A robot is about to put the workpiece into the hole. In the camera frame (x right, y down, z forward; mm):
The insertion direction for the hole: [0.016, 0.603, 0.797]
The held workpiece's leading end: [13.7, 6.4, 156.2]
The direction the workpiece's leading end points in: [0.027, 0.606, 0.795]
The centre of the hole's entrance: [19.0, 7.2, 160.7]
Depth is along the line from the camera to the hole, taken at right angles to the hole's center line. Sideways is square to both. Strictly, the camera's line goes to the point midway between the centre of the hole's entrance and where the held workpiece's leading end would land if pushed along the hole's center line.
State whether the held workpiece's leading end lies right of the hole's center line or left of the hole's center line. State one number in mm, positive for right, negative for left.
-4.8
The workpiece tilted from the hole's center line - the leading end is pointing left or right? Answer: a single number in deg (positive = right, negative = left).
1
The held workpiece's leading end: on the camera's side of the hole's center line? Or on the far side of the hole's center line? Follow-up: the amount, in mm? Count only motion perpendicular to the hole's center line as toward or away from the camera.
Camera's side, 2.8 mm
